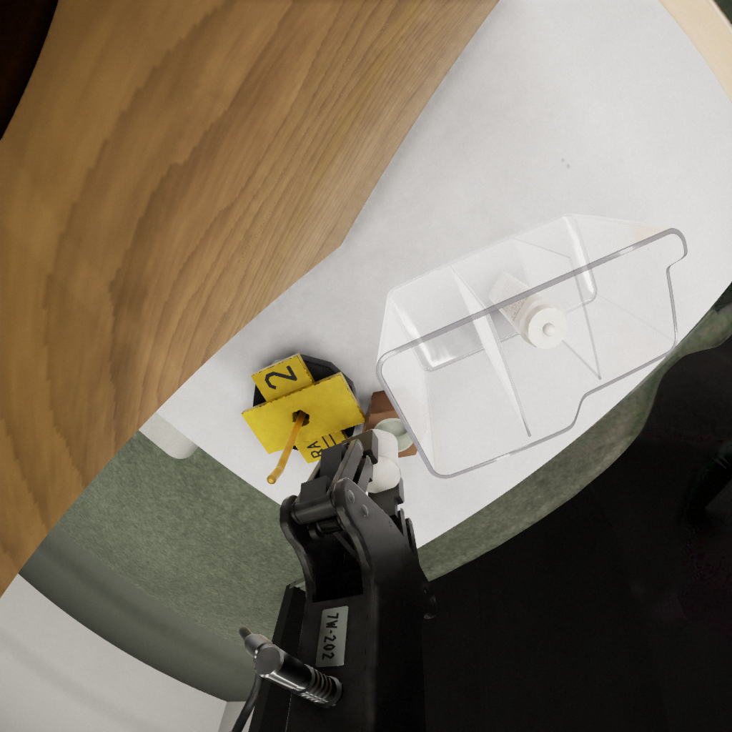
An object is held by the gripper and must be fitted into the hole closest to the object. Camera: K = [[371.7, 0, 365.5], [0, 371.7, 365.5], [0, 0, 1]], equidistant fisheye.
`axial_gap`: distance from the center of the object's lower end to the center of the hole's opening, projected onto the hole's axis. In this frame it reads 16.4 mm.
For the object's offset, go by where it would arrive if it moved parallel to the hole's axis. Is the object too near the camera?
Yes
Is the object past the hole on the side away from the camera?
No
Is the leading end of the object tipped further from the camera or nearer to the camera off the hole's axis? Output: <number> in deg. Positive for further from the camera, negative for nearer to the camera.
0
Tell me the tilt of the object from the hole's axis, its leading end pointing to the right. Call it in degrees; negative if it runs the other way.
-1
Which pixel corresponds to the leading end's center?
(377,445)
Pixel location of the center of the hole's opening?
(393,435)
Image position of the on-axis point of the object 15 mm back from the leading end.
(376,462)
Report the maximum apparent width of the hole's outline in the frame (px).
39
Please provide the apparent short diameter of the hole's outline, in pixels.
31
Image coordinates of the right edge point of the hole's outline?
(413,436)
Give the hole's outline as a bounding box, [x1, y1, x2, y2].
[374, 419, 413, 451]
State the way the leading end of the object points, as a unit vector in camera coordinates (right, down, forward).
[0.06, -0.43, 0.90]
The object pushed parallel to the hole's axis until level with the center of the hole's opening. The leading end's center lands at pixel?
(378,429)
